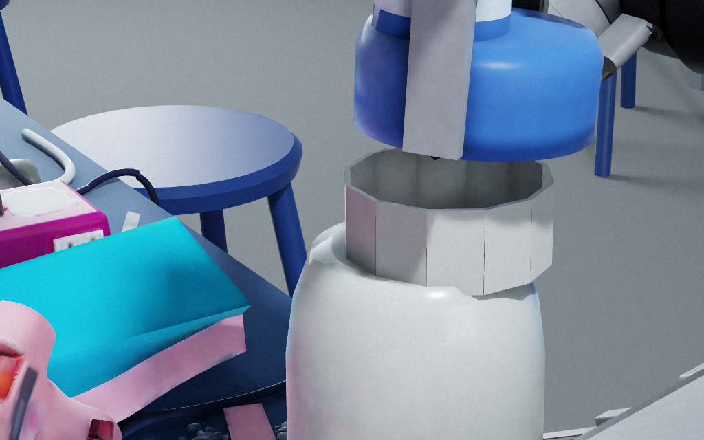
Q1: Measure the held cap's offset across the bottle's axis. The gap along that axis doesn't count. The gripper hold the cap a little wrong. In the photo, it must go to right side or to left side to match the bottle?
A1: Left side

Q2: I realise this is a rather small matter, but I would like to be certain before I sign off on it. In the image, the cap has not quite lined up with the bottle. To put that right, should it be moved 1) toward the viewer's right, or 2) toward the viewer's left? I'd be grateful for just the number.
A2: 2

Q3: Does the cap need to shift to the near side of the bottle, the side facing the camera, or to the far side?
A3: far

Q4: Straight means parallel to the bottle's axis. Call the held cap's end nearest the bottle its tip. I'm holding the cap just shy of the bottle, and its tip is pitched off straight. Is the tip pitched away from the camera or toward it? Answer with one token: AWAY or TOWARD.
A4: TOWARD

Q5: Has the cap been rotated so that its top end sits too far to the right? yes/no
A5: yes

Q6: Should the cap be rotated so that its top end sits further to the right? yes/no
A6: no

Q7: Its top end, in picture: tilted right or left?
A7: right
